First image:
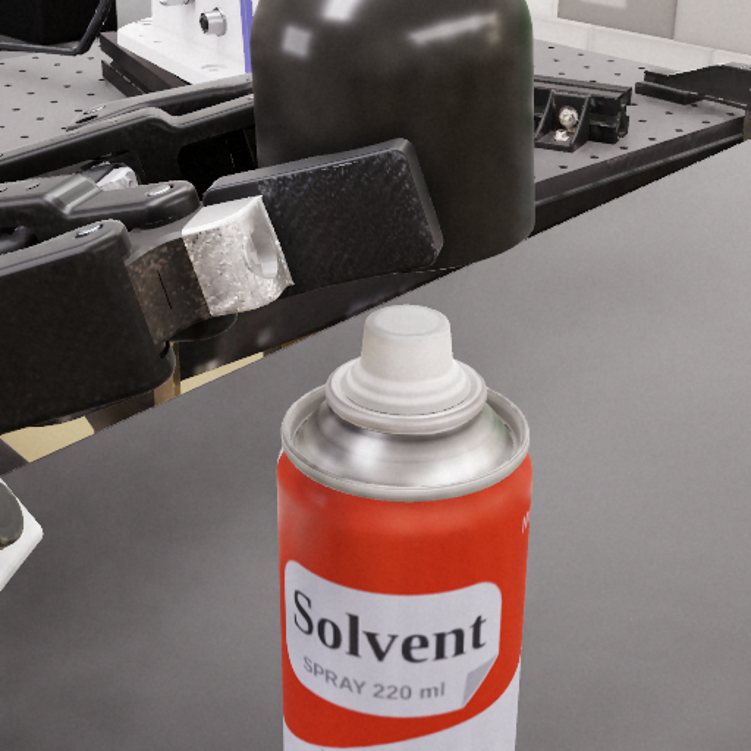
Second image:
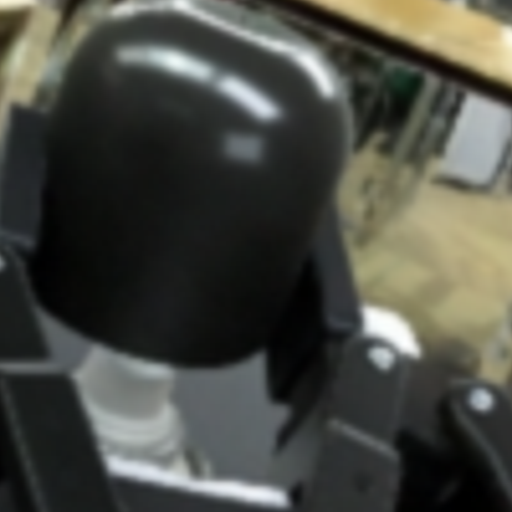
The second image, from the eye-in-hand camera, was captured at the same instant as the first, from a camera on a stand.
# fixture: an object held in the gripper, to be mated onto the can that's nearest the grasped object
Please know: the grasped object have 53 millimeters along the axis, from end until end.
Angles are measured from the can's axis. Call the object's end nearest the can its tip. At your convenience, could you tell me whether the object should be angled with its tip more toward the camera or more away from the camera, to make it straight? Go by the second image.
Toward

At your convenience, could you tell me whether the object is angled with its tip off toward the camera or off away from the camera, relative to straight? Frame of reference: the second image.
Away

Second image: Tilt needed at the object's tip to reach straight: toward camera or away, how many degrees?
Toward, 3°

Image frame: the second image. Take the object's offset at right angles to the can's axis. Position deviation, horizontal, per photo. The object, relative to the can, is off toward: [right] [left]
Left

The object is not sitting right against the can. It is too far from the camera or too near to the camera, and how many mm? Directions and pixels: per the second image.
Too near to the camera, by 5.1 mm.
